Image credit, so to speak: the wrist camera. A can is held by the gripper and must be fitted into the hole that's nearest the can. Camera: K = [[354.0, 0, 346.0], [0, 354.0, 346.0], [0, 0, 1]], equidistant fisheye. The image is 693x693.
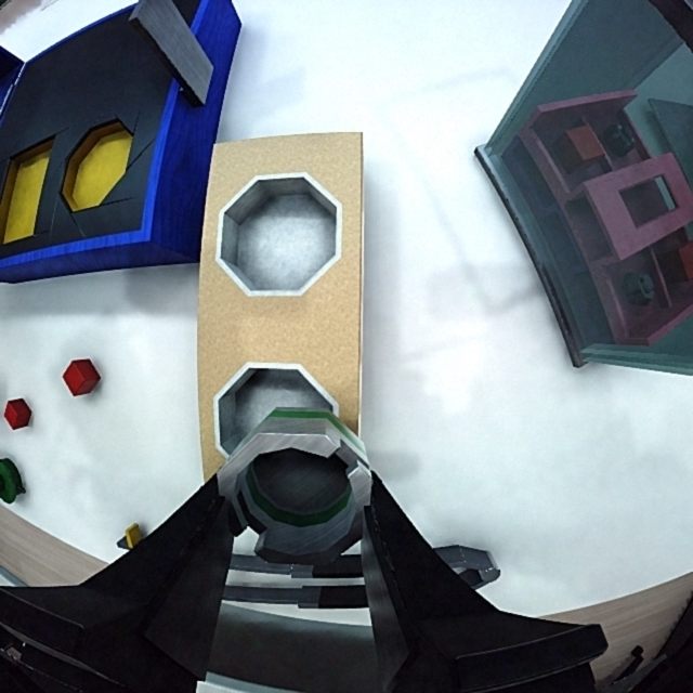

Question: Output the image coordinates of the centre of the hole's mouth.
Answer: (273, 427)
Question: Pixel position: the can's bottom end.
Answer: (302, 464)
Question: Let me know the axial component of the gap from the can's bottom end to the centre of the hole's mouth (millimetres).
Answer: 7.0 mm
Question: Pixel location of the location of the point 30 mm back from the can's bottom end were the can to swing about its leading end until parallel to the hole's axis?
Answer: (282, 503)
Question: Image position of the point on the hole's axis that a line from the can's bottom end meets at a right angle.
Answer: (268, 432)
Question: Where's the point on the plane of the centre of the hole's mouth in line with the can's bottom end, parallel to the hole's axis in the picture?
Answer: (306, 458)
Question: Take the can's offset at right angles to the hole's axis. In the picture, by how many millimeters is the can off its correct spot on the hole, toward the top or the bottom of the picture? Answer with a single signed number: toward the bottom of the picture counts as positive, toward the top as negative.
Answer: +11.2 mm
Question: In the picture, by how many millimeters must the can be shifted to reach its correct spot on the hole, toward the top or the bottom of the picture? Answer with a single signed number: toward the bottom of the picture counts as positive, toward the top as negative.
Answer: -11.2 mm
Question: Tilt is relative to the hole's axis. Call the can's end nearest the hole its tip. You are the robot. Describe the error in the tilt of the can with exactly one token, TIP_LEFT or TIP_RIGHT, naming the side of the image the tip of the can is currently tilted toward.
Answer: TIP_LEFT
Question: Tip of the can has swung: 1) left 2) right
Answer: 1
